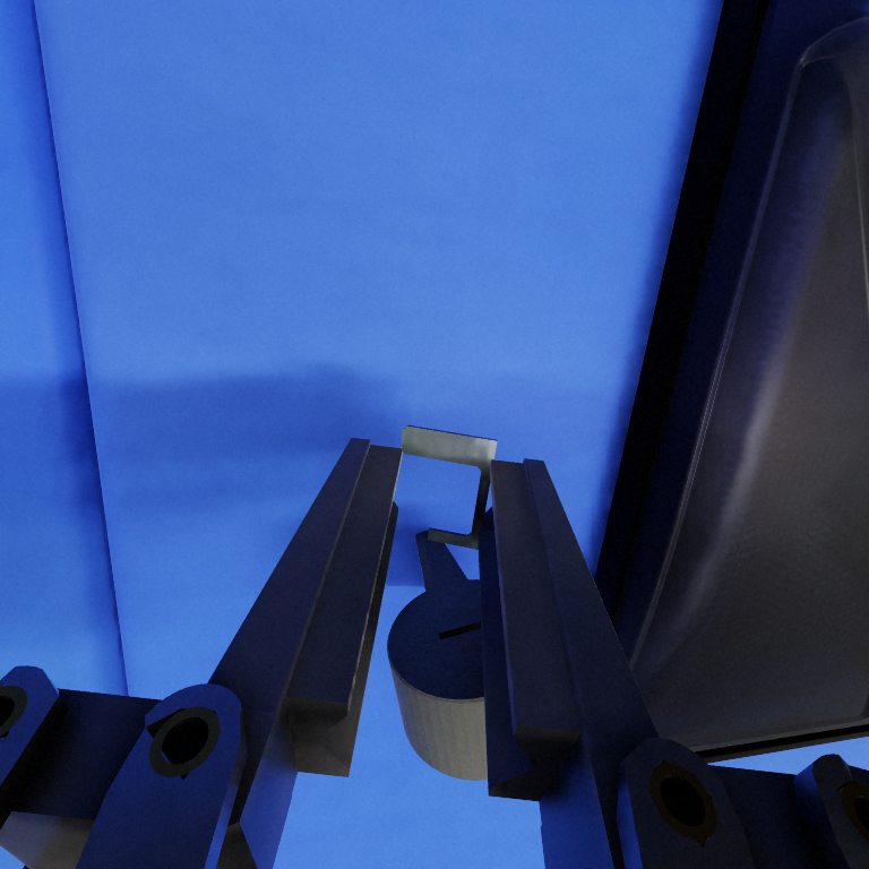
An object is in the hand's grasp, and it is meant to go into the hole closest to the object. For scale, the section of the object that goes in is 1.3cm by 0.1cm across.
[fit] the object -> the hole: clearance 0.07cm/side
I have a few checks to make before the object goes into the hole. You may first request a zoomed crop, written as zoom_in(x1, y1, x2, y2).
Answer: zoom_in(270, 380, 550, 660)
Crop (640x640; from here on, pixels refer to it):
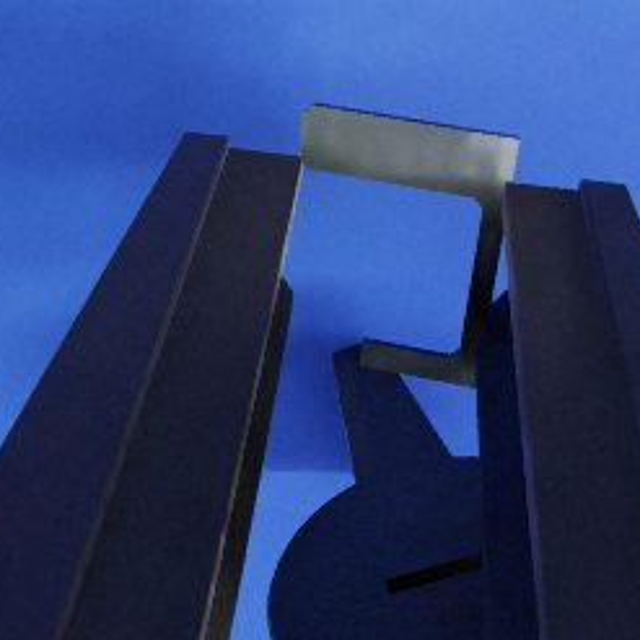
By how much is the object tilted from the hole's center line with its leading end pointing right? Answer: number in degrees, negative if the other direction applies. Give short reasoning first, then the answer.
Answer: Leading end at [418, 374]
20 mm back along its center line: [442, 209]
If it were straight, that would be at [392, 207]
The difference has a component of 49.3 px right
At about 9.67 px/mm, that's 49.3 / 9.67 = 5.1 mm
Its rear end leans asin(5.1 / 20) = 15° that way, so its leading end points left
So: -15
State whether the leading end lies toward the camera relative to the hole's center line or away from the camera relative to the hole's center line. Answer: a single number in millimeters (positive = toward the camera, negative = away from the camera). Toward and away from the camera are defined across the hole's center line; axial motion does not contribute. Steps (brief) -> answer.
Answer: Leading end at [418, 374], hole at [446, 570]
Gap along the axis ≈ 25.1 mm
Pushed straight in, it lands at [446, 560]
Its miss has a component of 9.9 px away from the camera
Scale that way ≈ 6.28 px/mm
Offset = 9.9 / 6.28 = 1.6 mm
So: -1.6
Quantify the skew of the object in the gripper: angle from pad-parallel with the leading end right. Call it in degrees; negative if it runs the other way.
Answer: 0
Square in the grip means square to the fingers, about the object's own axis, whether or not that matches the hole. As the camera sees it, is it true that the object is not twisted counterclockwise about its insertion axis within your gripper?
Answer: Yes
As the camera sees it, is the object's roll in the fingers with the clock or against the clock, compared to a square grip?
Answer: with the clock
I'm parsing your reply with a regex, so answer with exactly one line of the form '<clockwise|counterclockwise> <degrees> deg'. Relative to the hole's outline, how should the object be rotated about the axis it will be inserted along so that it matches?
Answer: counterclockwise 23 deg
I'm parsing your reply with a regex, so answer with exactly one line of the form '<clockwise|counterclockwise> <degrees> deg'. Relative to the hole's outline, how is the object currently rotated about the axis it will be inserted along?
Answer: clockwise 23 deg
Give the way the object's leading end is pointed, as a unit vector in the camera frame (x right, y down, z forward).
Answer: [-0.11, 0.94, 0.33]
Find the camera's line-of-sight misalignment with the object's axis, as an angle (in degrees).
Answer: 57 deg
